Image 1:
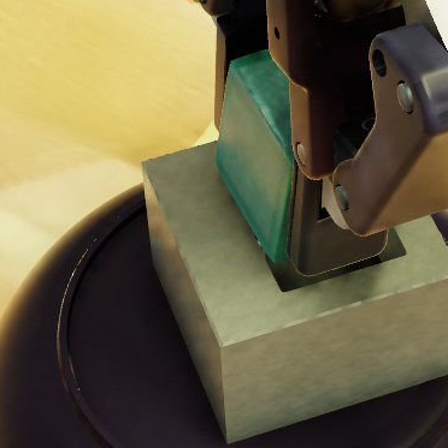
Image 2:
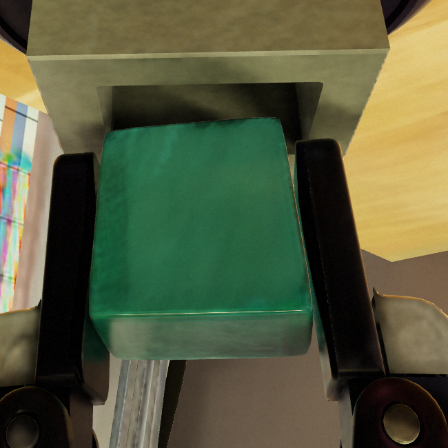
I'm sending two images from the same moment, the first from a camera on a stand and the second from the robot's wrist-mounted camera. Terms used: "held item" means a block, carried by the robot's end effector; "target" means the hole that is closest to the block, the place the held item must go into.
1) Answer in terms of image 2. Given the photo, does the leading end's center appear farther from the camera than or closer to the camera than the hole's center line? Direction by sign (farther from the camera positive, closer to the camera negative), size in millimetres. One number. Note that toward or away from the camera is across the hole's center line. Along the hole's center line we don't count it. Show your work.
Image 2: leading end at (198, 154), hole at (207, 123)
Image 1: leading end at (290, 200), hole at (314, 211)
Let g be the gap along the axis, d the offset away from image 2's camera, and s the offset to the right in image 2
s ≈ -2.0 mm
In image 2 it looks 5.8 mm out along the axis: 0.9 g + 0.43 d = 5.8
In image 1 it looks -5.4 mm across the axis (right is positive): -0.93 d + 0.38 s = -5.4
Solving: g = 4.1 mm, d = 5.0 mm
Answer: +5.0
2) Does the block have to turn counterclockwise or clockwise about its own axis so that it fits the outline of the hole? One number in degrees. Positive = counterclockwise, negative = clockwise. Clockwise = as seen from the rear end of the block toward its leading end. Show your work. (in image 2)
Across its leading end, its midline runs from (113, 159) to (285, 148)
Matched to the hole, that would run from (112, 155) to (285, 153)
So it's rolled about 6° counterclockwise
Answer: -6
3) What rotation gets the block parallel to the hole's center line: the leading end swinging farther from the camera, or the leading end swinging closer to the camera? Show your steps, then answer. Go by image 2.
Leading end at (198, 154)
30 mm back along its center line: (203, 316)
If it were straight, that would be at (204, 322)
The difference has a component of 4.4 px closer to the camera
At about 1.3 px/mm, that's 4.4 / 1.3 = 3.4 mm
Its rear end leans asin(3.4 / 30) = 7° that way, so its leading end points farther from the camera
Answer: closer
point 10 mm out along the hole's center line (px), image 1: (314, 183)
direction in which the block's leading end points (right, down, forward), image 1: [-0.08, 0.65, 0.76]
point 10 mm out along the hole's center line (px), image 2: (209, 173)
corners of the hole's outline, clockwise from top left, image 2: (94, 85), (325, 81), (303, 154), (111, 156)
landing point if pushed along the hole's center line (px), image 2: (197, 134)
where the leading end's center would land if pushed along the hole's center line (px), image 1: (291, 212)
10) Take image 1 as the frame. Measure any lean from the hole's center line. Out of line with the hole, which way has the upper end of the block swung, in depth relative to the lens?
Away from the lens
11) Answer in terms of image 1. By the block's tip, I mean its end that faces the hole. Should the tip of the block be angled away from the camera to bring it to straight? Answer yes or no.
yes
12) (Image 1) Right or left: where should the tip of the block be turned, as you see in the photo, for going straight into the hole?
right
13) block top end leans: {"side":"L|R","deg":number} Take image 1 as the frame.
{"side":"R","deg":6}
